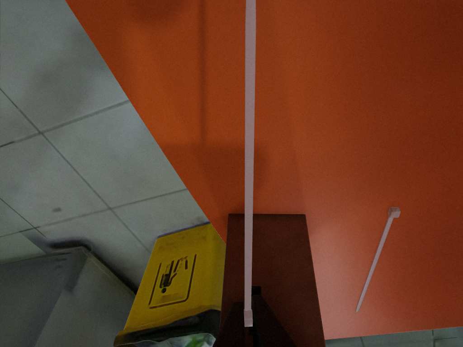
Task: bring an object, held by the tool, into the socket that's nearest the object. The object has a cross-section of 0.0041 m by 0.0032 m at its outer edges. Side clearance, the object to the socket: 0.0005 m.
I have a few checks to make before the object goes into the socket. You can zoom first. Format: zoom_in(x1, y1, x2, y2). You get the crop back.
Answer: zoom_in(170, 207, 310, 347)
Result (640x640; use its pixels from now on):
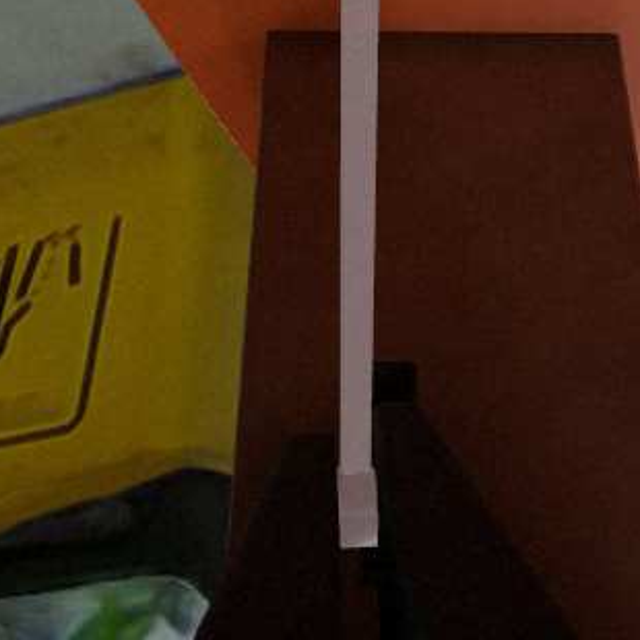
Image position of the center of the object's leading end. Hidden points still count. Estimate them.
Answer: (355,533)
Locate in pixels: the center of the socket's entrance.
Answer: (386,560)
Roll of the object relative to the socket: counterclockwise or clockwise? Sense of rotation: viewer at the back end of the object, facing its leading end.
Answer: Counterclockwise
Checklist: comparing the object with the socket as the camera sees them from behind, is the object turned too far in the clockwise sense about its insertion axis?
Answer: No
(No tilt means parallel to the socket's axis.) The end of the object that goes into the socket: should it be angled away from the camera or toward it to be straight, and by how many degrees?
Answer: Away from the camera, 12°
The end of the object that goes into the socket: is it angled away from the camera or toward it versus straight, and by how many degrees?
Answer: Toward the camera, 12°
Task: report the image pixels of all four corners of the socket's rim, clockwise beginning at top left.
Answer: (354,533), (419,535), (420,589), (353,586)
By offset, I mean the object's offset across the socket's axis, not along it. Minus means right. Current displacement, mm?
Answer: 2.3 mm
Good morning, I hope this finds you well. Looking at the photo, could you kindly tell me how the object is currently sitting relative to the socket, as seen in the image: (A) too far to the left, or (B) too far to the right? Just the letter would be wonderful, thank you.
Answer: A
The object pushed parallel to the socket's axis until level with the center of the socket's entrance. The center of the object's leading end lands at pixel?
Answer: (357,601)
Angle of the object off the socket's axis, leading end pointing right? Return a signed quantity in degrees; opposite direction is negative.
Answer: -1
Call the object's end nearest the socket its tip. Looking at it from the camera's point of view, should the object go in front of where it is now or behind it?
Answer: behind
